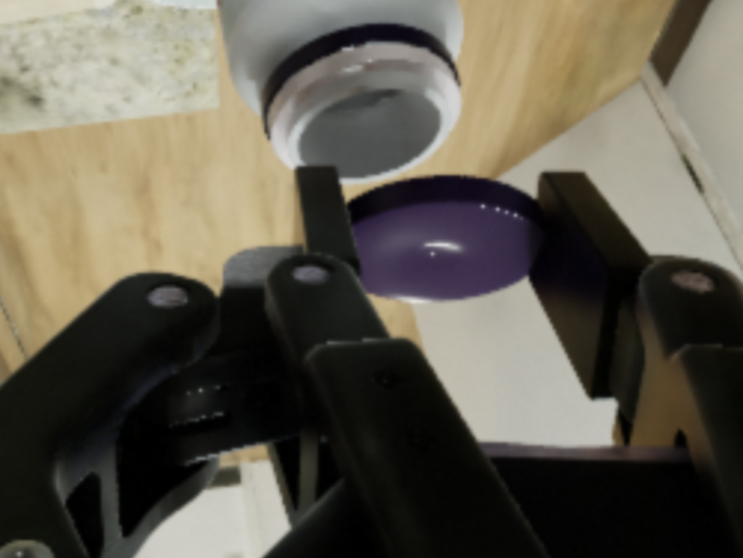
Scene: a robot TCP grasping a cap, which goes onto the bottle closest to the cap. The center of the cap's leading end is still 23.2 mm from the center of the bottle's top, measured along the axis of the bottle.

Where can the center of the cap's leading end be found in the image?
x=434, y=232
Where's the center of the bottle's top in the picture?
x=369, y=137
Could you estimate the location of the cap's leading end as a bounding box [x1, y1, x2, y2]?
[326, 174, 546, 280]
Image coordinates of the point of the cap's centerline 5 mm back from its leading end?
x=436, y=257
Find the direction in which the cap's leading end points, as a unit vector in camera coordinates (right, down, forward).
[0.04, -0.82, 0.56]
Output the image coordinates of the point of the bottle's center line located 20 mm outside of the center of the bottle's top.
x=394, y=224
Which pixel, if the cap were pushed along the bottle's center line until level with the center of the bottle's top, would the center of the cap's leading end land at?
x=402, y=130
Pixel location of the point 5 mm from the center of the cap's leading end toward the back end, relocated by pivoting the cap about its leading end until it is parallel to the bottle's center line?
x=441, y=256
